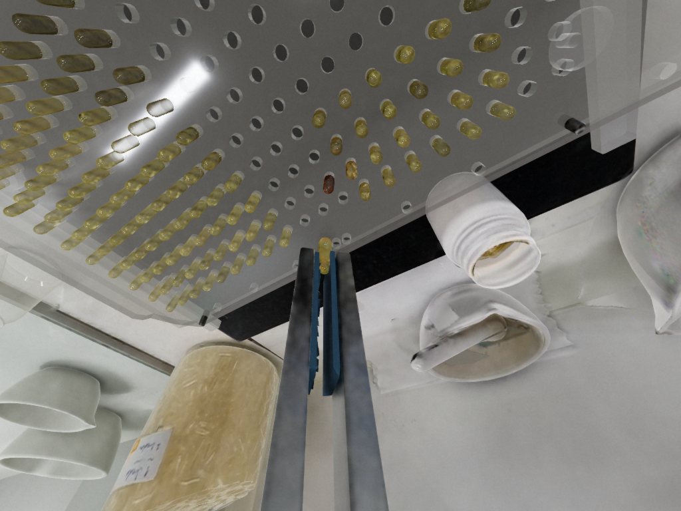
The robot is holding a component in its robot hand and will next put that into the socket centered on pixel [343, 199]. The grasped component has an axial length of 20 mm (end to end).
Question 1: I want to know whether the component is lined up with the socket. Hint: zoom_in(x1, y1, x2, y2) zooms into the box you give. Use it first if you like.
zoom_in(250, 140, 420, 310)
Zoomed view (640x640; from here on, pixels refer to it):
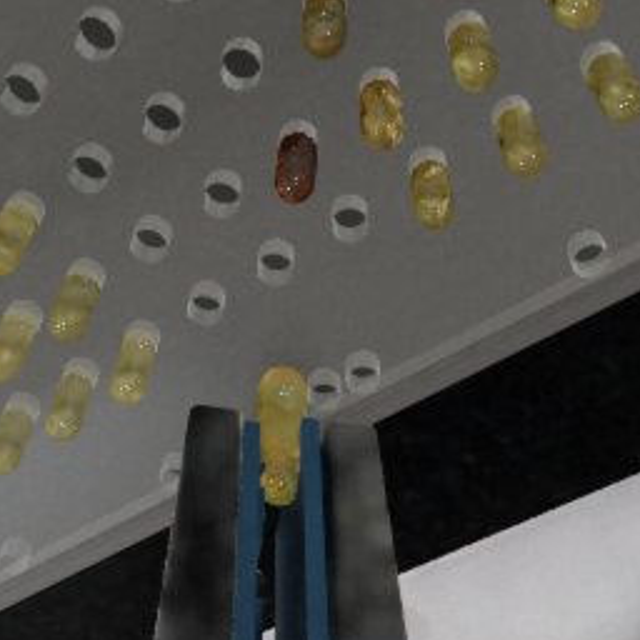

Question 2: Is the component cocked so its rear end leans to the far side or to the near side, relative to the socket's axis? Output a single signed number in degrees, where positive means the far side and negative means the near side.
12

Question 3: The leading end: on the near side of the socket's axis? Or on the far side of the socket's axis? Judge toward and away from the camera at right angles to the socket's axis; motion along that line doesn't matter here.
Near side

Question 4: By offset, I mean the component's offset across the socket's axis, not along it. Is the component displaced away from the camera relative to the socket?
No

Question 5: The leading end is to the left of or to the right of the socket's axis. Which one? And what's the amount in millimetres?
Left, 8.7 mm

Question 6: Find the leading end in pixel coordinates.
(283, 372)

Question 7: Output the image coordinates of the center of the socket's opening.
(349, 225)

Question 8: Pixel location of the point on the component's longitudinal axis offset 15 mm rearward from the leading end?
(279, 468)

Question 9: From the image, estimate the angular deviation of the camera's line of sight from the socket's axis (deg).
27°

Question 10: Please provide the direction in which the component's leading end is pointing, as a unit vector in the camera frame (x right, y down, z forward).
[-0.01, -0.78, 0.62]

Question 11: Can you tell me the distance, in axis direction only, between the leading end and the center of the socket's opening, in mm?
49.4 mm

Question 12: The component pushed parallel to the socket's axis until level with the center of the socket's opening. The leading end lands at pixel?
(298, 197)

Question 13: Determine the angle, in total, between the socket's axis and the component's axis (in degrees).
12°
